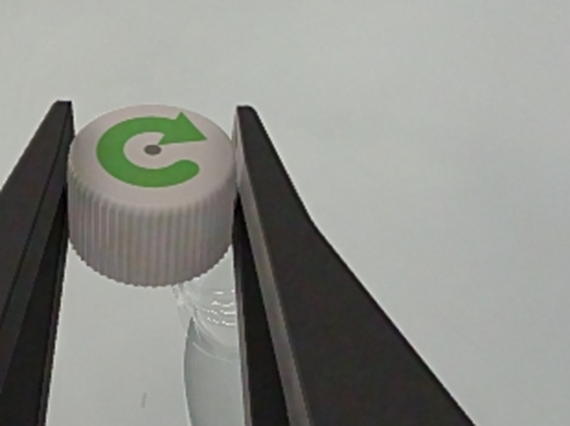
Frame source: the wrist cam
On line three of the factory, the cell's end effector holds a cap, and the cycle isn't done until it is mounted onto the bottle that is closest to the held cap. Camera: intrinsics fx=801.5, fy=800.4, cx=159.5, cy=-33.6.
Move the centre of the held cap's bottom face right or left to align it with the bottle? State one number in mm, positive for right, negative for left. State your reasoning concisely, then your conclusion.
Bottom at x=150, y=222, bottle at x=228, y=235
Gap along the axis ≈ 13.3 mm
Pushed straight on, it lands at x=173, y=268
Its miss has a component of 63.2 px left
Scale that way ≈ 5.08 px/mm
Offset = 63.2 / 5.08 = 12.4 mm
Answer: 12.4

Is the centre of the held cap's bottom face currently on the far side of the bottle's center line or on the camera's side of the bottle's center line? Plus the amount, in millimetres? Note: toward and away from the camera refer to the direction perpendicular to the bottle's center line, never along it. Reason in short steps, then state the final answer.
Bottom at x=150, y=222, bottle at x=228, y=235
Gap along the axis ≈ 13.3 mm
Pushed straight on, it lands at x=173, y=268
Its miss has a component of 4.5 px towards the camera
Scale that way ≈ 3.82 px/mm
Offset = 4.5 / 3.82 = 1.2 mm
Answer: Camera's side, 1.2 mm
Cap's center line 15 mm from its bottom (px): x=152, y=158
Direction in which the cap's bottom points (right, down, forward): [-0.03, 0.91, 0.42]
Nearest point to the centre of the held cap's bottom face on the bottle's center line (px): x=207, y=188
